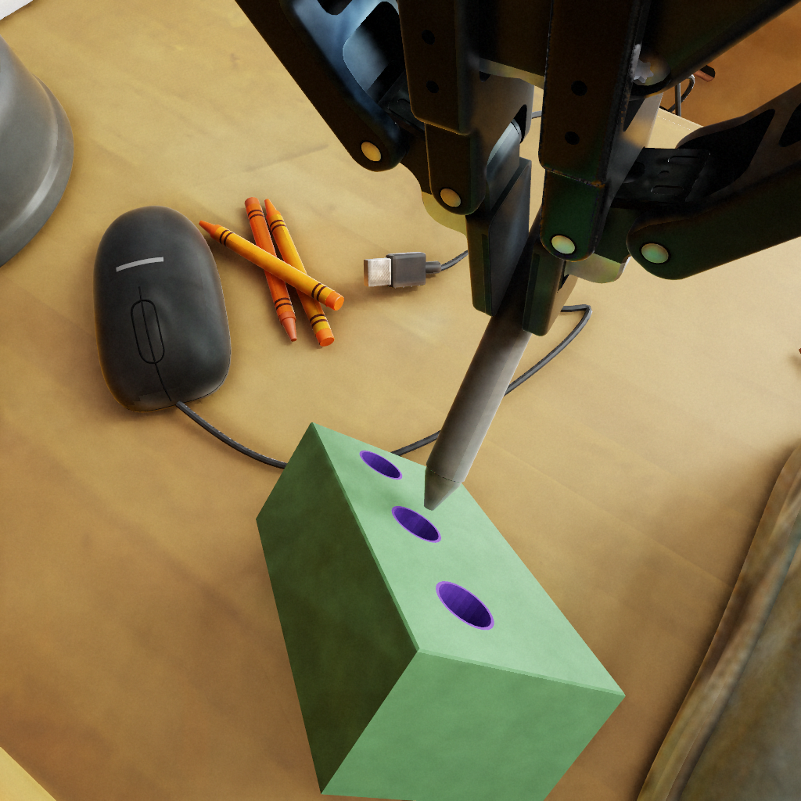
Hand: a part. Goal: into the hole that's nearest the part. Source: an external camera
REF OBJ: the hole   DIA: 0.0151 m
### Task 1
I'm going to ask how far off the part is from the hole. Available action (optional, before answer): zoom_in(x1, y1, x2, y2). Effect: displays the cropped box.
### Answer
zoom_in(300, 350, 560, 610)
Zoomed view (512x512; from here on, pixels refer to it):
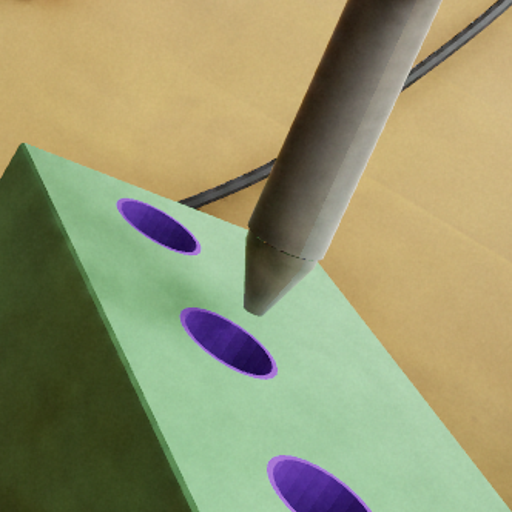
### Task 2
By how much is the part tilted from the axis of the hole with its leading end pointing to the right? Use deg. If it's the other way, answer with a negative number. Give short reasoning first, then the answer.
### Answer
Leading end at (252, 313)
30 mm back along its center line: (334, 132)
If it were straight, that would be at (359, 146)
The difference has a component of 28.9 px to the left
At about 7.02 px/mm, that's 28.9 / 7.02 = 4.1 mm
Its tail end leans asin(4.1 / 30) = 8° that way, so its leading end points to the right
Answer: 8
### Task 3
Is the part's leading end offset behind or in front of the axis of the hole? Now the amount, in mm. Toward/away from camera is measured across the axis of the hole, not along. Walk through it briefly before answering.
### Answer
Leading end at (252, 313), hole at (228, 342)
Gap along the axis ≈ 5.6 mm
Pushed straight in, it lands at (232, 343)
Its miss has a component of 1.0 px away from the viewer
Scale that way ≈ 2.43 px/mm
Offset = 1.0 / 2.43 = 0.4 mm
Answer: behind, 0.4 mm
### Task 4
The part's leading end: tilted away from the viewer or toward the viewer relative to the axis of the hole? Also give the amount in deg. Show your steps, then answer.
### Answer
If it were straight, the part would be seen about 71° from end-on
It's seen about 71° from end-on
Its tail end leans 71 - 71 = 0°
Answer: 0 deg
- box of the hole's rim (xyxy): [184, 310, 272, 375]
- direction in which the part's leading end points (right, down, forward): [-0.39, 0.90, 0.19]
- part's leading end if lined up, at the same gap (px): (248, 312)
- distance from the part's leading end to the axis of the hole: 0.7 mm
